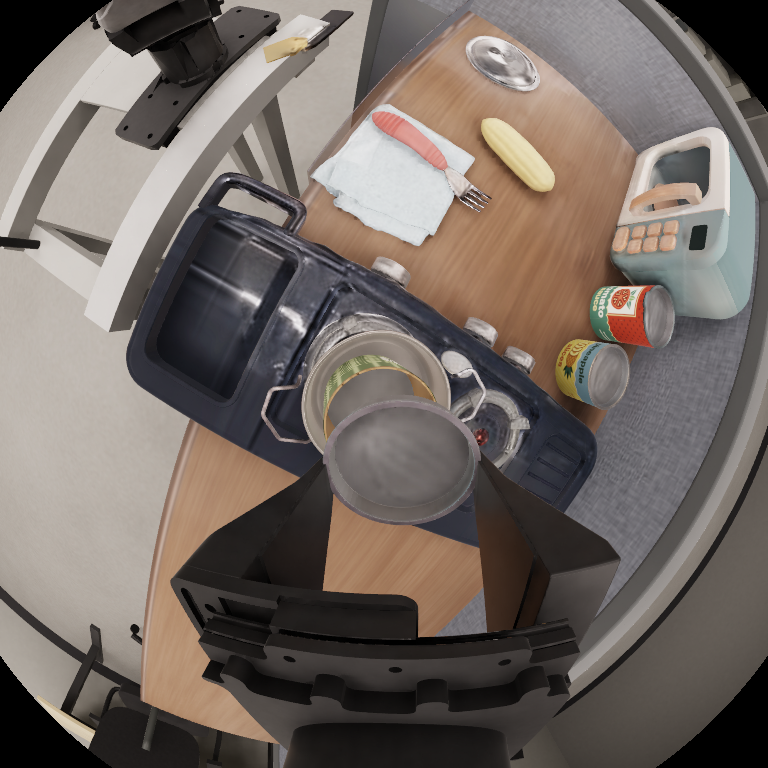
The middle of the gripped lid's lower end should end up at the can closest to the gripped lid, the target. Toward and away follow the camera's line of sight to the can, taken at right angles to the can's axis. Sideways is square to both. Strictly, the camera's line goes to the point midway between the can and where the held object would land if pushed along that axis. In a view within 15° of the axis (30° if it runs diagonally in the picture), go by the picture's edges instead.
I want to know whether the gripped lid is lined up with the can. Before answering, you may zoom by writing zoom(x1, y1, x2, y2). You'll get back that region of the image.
zoom(250, 300, 530, 580)
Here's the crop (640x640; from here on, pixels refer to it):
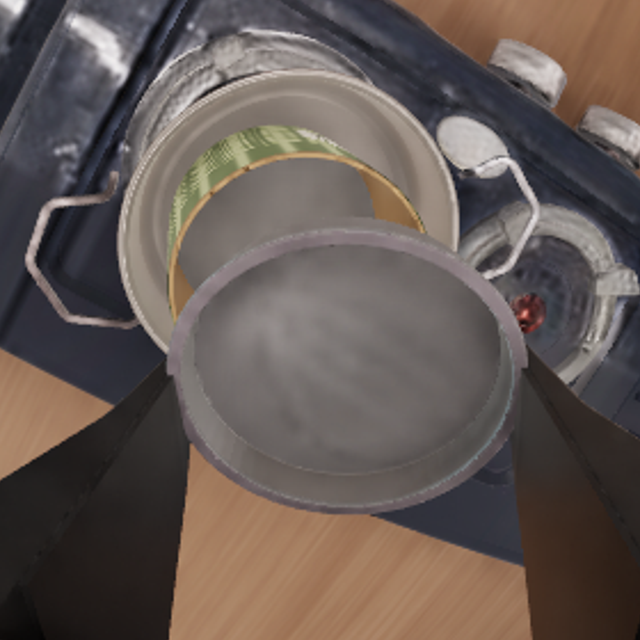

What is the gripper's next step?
Swing the gripped lid's back end 16° right and 5° towards the camera, pivoting on its leading end. Move the gripped lid 1 mm left and 2 mm towards the camera. Then push it straight in.

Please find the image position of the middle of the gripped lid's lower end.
(347, 358)

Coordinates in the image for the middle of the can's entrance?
(303, 285)

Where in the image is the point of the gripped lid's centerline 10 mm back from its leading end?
(346, 391)

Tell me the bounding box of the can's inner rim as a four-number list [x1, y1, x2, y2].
[174, 158, 427, 399]

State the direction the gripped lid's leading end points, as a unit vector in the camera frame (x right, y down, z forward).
[0.06, -0.39, 0.92]

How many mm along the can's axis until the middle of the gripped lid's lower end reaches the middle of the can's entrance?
38 mm

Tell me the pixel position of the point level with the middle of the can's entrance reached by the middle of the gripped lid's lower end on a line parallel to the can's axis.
(312, 290)
